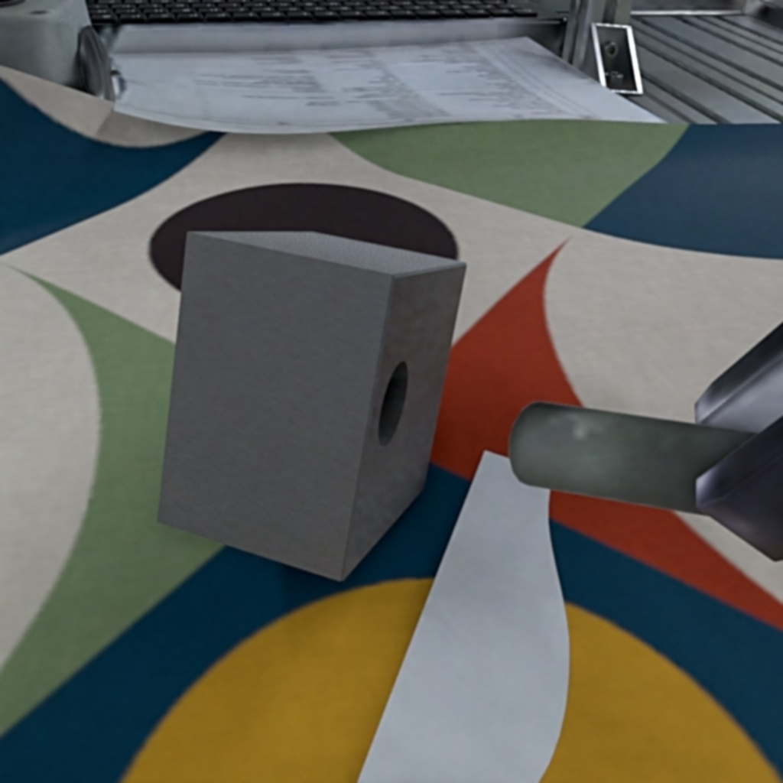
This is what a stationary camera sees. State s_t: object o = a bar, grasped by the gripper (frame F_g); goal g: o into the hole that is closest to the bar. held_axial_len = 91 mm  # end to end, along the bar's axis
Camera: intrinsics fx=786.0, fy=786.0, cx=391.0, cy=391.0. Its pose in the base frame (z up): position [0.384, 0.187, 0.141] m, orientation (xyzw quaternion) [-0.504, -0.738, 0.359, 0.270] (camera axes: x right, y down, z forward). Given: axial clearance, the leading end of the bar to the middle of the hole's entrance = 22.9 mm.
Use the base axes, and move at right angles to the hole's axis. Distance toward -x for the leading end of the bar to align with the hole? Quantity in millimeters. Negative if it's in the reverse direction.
-1.3

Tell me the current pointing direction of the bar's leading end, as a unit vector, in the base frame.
[0.05, -1.00, -0.08]

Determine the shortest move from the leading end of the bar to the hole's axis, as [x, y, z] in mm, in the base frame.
[1.3, 0.0, 2.5]

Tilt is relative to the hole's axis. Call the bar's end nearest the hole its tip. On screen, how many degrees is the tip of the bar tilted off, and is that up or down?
5°, down

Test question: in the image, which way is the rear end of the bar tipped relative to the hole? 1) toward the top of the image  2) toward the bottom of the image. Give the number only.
1

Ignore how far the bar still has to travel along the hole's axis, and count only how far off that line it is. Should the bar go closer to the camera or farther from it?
Closer

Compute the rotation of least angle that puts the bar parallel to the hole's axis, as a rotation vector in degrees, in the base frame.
[-4, 0, -3]
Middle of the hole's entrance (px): [393, 404]
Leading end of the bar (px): [509, 439]
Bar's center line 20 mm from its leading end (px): [618, 456]
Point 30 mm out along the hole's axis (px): [547, 443]
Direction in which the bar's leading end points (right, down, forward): [-0.95, -0.14, 0.26]
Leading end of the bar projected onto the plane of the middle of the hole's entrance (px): [395, 410]
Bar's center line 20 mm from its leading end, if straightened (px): [616, 467]
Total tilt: 5 deg
